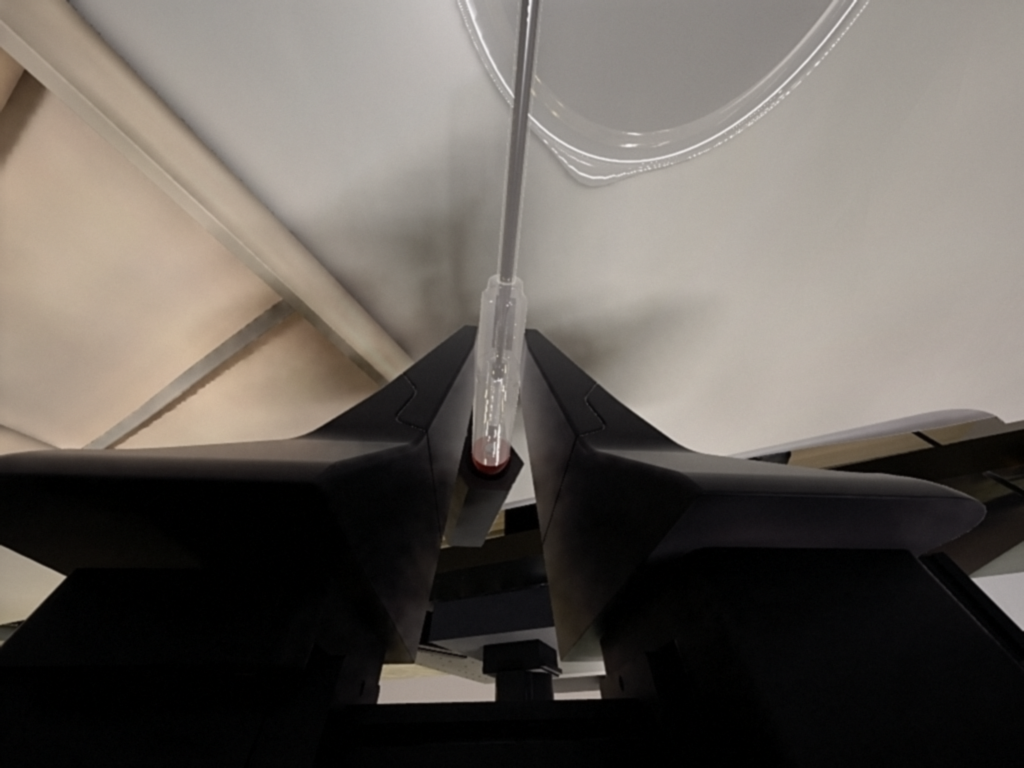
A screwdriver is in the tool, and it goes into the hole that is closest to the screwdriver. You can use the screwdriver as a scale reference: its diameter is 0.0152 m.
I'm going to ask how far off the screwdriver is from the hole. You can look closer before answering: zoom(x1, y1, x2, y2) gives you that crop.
zoom(410, 370, 580, 540)
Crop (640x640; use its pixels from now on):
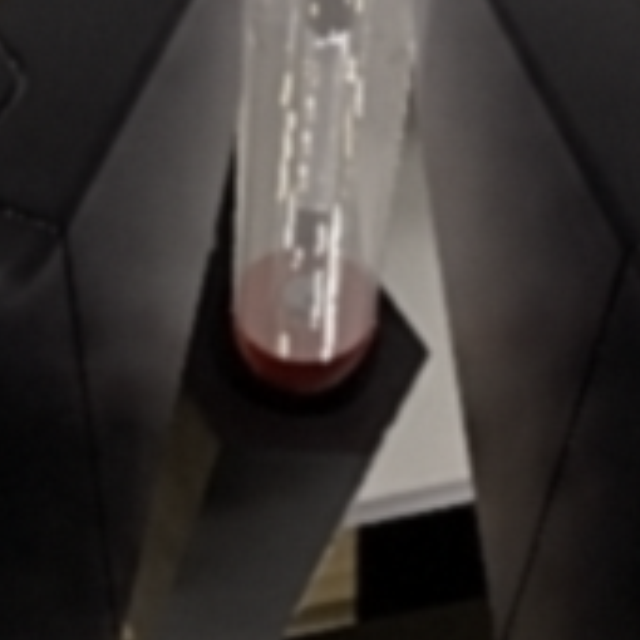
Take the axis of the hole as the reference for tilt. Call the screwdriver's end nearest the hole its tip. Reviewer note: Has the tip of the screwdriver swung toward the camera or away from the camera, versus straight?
The tip has swung 3° away from the camera.
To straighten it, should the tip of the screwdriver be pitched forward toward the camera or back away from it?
The tip should be pitched forward toward the camera.
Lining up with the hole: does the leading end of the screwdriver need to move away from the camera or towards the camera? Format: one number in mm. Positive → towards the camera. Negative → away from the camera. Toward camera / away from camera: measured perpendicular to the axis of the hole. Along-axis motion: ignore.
-3
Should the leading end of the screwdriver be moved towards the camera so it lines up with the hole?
No
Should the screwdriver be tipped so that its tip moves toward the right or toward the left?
Its tip should move toward the left.
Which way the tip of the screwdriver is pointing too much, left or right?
It points too much to the right.
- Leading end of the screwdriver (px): (301, 349)
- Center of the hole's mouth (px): (294, 337)
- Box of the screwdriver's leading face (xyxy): [244, 303, 357, 399]
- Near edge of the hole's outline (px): (266, 409)
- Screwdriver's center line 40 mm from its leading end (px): (324, 80)
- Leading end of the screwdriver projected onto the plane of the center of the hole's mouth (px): (295, 363)
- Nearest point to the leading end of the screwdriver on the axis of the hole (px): (299, 323)
